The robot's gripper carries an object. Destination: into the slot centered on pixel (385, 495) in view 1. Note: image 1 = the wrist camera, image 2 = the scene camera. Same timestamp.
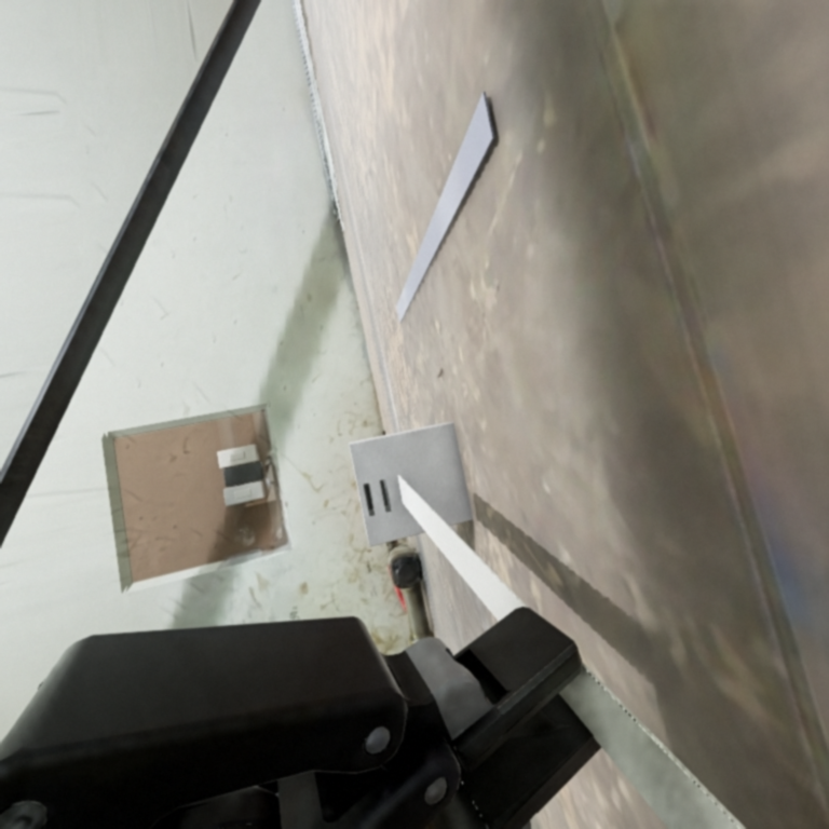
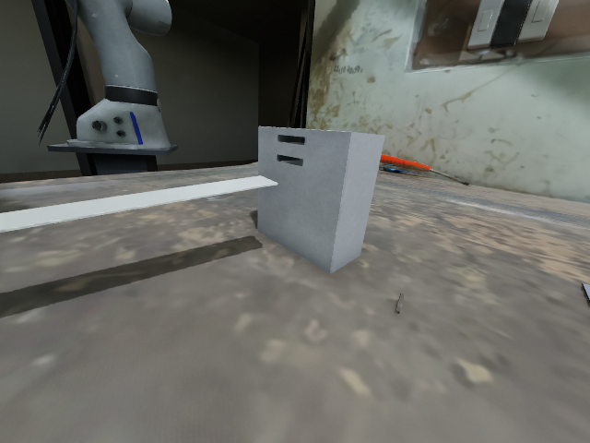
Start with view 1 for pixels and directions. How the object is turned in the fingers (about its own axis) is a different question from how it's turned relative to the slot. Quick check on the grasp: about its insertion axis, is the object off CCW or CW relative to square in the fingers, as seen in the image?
CW
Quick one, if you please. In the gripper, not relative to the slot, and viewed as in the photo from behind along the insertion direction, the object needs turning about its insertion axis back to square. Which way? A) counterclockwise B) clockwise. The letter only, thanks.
A
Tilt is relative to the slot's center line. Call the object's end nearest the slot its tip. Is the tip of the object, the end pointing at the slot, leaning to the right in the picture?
No
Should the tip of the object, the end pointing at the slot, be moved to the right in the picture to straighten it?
Yes
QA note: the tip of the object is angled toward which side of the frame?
Left
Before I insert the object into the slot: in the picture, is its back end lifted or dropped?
Dropped
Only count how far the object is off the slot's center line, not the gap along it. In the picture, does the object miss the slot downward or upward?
It misses upward in the picture.
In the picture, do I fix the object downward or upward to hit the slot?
Fix it downward in the picture.
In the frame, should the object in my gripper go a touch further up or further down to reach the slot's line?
down
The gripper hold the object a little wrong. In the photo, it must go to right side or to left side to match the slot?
Left side
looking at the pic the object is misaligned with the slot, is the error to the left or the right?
to the right
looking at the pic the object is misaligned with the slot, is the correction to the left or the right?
to the left
